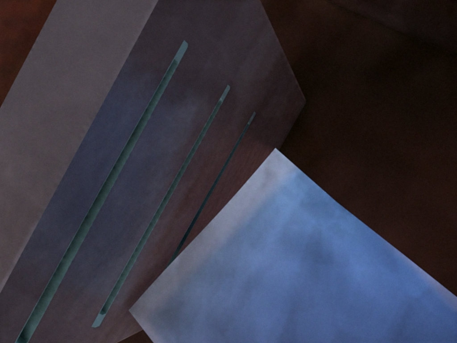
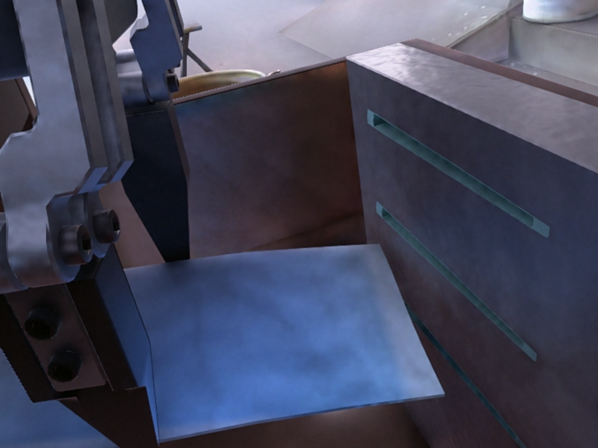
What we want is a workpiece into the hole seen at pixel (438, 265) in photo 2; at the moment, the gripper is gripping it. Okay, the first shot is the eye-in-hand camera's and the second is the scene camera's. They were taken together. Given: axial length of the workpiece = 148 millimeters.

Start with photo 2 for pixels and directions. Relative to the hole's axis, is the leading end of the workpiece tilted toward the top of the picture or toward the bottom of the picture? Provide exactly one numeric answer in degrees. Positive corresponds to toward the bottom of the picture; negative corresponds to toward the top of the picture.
13

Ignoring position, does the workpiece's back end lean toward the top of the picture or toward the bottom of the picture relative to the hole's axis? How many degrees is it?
13° up

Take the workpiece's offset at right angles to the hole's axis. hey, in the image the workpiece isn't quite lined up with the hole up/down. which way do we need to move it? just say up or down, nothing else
up

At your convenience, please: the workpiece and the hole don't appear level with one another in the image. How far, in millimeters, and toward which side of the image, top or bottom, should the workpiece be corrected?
Toward the top, 8 mm

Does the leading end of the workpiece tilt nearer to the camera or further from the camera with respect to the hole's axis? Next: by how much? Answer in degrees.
8° nearer

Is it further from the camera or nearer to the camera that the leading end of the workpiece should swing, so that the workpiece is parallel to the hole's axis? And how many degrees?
8° further

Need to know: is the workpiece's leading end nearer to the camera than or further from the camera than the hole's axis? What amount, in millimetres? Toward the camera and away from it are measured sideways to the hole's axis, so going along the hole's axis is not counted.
10 mm further
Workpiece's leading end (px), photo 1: (198, 230)
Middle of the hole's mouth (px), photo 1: (161, 208)
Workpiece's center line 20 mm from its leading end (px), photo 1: (241, 277)
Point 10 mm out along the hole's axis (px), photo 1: (188, 226)
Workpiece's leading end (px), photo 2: (407, 305)
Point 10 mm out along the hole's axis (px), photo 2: (407, 276)
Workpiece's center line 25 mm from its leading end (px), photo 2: (326, 314)
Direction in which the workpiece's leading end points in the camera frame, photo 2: [0.99, -0.11, 0.03]
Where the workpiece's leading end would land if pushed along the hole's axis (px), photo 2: (435, 294)
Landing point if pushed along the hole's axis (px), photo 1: (174, 214)

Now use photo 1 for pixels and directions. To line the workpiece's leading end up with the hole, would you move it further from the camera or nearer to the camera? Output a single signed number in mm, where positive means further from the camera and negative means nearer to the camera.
-13

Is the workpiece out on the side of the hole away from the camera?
Yes
